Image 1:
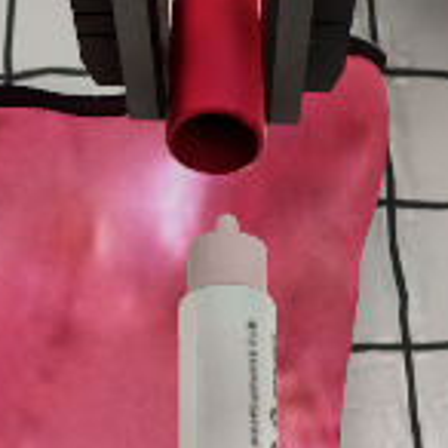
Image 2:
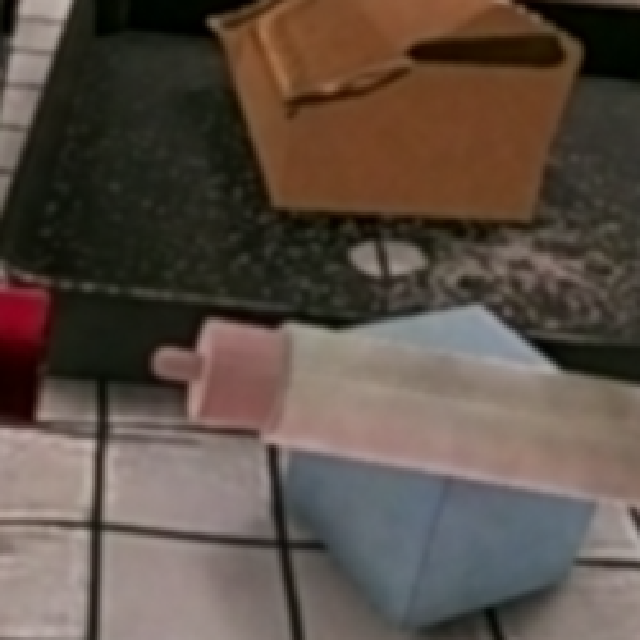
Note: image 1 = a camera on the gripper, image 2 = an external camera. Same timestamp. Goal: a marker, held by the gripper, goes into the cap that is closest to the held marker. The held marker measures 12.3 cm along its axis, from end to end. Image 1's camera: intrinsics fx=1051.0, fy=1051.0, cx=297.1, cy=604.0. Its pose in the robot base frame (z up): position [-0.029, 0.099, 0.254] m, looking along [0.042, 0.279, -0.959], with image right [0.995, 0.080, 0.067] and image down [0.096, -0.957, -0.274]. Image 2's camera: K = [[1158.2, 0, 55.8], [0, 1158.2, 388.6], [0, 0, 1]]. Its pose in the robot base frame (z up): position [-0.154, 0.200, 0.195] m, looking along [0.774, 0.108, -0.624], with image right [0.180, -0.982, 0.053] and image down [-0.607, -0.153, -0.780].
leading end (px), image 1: (226, 215)
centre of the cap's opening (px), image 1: (215, 143)
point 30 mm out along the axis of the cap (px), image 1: (215, 306)
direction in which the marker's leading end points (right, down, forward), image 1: [-0.02, -0.99, 0.16]
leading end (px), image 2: (152, 360)
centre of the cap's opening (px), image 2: (43, 358)
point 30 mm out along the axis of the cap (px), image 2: (288, 380)
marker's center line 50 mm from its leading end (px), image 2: (543, 429)
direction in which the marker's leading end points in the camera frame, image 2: [-0.98, -0.17, -0.05]
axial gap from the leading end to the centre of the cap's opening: 13 mm
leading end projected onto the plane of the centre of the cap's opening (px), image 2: (44, 350)
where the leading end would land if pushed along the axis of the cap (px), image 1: (226, 144)

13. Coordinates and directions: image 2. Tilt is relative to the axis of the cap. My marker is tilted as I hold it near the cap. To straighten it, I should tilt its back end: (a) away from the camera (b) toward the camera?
b

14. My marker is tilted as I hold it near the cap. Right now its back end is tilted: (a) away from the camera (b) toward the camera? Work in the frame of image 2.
a

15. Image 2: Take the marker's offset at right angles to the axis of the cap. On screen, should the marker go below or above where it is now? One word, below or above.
below

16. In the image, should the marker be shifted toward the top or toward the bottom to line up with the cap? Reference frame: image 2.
Toward the bottom

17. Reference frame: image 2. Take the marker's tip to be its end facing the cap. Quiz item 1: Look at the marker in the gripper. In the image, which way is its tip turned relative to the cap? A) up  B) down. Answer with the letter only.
A

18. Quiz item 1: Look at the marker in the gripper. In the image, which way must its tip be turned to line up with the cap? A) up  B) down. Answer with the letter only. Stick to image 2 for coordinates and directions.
B
